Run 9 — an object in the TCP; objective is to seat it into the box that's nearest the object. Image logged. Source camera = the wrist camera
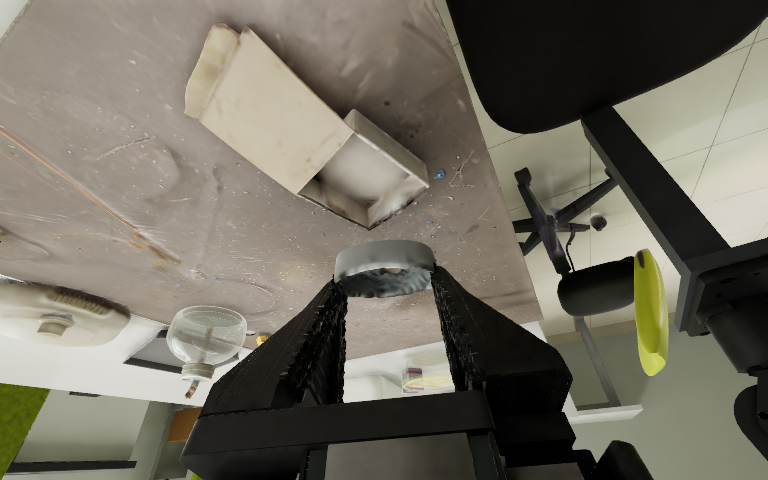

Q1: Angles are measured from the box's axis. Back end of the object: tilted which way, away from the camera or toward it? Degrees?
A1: Away from the camera, 12°
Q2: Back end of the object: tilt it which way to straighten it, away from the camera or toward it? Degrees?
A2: Toward the camera, 12°
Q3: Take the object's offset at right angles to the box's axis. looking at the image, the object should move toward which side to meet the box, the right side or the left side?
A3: the left side
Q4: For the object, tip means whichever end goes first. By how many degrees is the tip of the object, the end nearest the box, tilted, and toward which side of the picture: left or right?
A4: 2° to the left
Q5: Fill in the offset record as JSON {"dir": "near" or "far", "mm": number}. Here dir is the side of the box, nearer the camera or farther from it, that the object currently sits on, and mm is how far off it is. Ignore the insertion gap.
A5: {"dir": "far", "mm": 7.9}
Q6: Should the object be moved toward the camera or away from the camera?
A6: toward the camera
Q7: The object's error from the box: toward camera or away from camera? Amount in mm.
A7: Away from camera, 7.9 mm.
